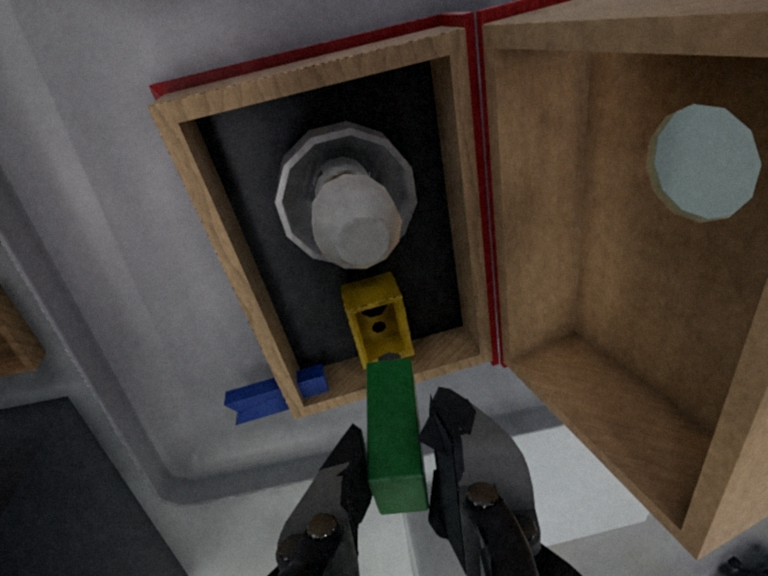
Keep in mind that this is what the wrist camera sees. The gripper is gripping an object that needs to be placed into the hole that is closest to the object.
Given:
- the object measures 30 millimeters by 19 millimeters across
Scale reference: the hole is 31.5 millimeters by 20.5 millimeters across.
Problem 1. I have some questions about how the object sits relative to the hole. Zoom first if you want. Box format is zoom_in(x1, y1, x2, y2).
zoom_in(250, 150, 580, 480)
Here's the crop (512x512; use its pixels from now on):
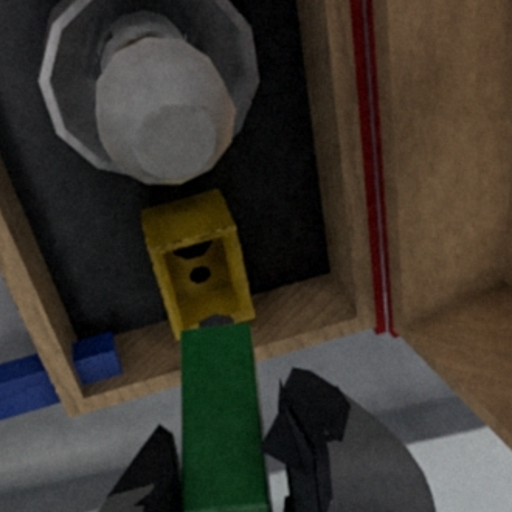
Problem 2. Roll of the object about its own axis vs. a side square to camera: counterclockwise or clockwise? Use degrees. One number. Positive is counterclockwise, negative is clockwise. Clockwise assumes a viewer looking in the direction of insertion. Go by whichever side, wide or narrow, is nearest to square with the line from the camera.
5
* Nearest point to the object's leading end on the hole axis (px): x=220, y=334
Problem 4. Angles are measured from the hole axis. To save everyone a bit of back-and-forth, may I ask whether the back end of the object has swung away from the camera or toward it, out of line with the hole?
Away
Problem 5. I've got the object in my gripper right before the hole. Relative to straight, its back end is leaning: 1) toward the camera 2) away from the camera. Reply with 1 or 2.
2
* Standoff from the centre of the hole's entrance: 23 mm
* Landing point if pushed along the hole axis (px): x=203, y=287
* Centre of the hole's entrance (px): x=204, y=286
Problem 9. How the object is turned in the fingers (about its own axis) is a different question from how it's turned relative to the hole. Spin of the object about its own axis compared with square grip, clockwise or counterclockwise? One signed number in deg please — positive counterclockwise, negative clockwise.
-1
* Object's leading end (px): x=219, y=336
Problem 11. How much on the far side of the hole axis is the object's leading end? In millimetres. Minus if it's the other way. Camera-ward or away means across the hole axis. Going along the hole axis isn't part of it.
0
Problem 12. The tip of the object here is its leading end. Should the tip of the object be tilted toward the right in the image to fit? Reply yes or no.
no
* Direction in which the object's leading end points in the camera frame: [-0.04, -0.67, 0.74]
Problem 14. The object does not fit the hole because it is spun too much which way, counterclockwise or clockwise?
clockwise
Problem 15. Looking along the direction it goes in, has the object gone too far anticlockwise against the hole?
No
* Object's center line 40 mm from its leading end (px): x=228, y=469
